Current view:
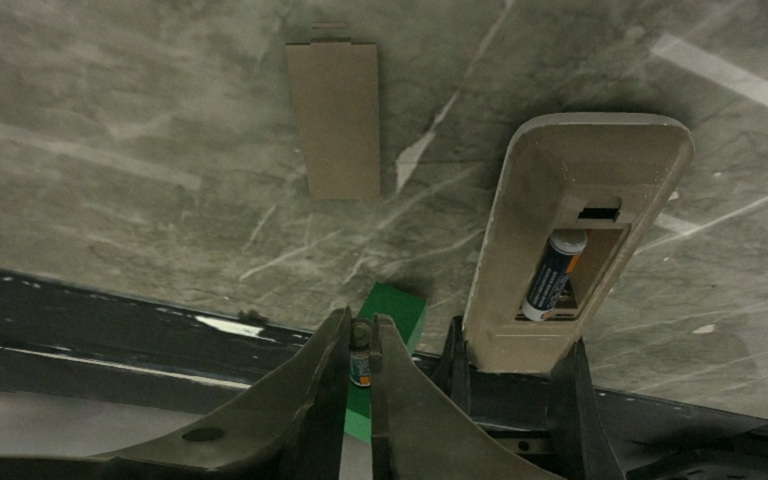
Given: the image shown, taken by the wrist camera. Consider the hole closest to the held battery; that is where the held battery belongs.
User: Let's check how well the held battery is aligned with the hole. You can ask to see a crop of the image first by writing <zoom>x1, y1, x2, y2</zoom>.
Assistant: <zoom>310, 310, 420, 420</zoom>
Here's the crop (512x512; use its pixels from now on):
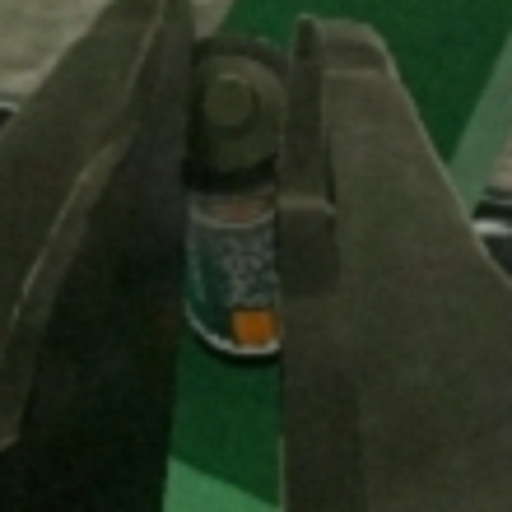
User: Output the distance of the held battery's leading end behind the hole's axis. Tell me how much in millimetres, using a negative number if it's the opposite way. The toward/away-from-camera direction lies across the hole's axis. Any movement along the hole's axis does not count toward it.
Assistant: -0.4
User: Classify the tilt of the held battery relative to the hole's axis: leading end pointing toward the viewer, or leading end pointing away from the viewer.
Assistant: Away
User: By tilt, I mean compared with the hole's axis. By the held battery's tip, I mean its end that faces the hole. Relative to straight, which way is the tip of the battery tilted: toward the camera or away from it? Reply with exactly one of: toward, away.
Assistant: away
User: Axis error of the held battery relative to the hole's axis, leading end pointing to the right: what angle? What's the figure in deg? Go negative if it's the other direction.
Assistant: +1
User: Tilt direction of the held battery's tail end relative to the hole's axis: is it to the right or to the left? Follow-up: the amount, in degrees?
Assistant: Left, 1 degree
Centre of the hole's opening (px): x=252, y=301
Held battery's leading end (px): x=251, y=288
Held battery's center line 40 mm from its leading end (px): x=230, y=123
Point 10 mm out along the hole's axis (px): x=250, y=243
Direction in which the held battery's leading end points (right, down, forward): [0.00, 0.49, 0.87]
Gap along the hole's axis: 3.2 mm
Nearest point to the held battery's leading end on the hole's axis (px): x=251, y=283
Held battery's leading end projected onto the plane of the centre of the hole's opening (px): x=252, y=306
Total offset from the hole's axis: 0.4 mm
